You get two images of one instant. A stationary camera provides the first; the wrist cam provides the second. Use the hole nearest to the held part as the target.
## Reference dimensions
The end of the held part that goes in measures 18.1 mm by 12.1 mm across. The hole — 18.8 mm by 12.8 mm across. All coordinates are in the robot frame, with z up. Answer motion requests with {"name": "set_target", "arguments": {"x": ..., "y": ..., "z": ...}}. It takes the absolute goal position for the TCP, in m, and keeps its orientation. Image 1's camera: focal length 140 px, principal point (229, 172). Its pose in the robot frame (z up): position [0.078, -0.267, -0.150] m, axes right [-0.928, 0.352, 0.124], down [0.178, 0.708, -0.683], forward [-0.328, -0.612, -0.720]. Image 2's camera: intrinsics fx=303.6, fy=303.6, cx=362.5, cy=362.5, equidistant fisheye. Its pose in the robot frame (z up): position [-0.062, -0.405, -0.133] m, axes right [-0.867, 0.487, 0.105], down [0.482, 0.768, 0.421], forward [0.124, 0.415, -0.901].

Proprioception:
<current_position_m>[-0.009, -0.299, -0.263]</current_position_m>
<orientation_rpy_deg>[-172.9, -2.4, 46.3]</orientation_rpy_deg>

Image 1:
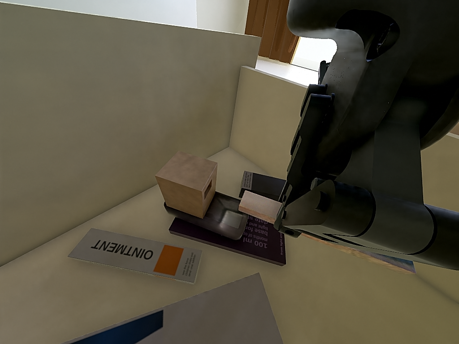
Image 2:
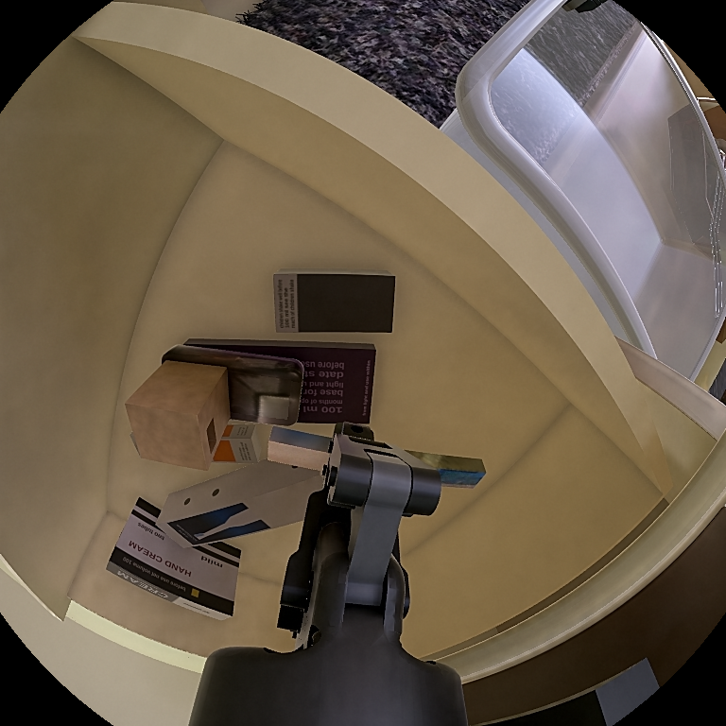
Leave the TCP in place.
{"name": "set_target", "arguments": {"x": -0.009, "y": -0.299, "z": -0.263}}
